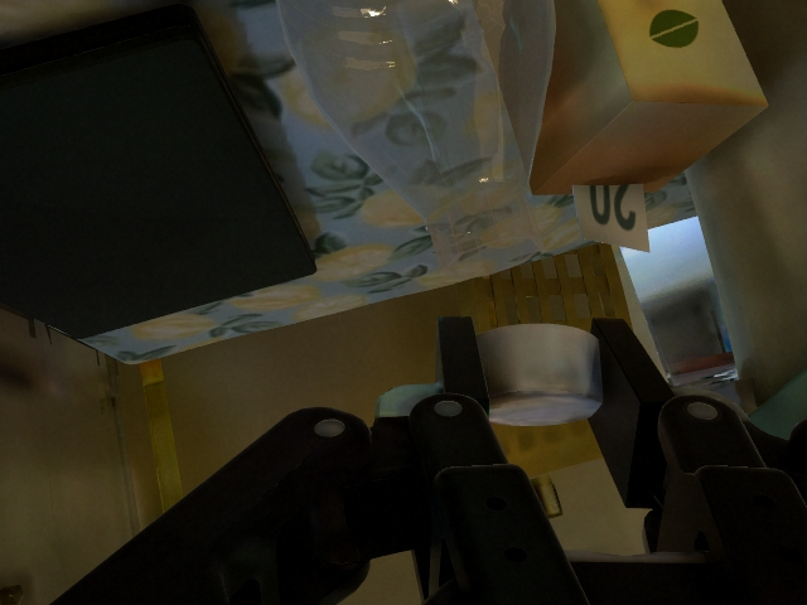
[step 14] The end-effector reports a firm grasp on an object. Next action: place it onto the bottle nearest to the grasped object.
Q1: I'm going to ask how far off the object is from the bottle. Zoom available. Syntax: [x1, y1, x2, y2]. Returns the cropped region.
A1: [340, 190, 630, 480]
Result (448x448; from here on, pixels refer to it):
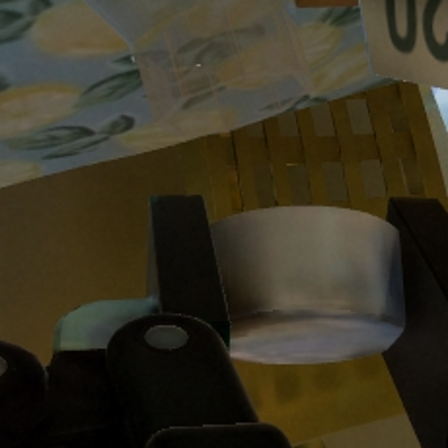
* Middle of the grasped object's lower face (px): (294, 239)
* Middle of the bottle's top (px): (234, 105)
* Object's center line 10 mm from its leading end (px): (298, 311)
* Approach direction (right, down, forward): [-0.24, -0.93, 0.29]
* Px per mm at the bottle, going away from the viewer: 2.2
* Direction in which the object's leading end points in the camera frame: [0.01, -0.93, 0.38]
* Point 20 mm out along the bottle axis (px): (275, 241)
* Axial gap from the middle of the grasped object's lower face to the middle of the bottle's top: 20.4 mm
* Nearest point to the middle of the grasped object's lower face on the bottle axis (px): (276, 243)
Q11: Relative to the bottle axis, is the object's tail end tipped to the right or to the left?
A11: Left
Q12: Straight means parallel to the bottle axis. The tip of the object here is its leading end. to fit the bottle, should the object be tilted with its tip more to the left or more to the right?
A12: left
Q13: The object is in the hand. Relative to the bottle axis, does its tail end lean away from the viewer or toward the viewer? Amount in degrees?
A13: Toward, 8°
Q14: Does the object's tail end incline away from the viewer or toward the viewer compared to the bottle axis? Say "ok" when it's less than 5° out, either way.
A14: Toward
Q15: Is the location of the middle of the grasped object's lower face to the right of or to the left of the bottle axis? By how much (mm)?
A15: Right, 2.5 mm
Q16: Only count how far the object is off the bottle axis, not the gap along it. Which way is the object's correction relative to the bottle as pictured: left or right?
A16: Left
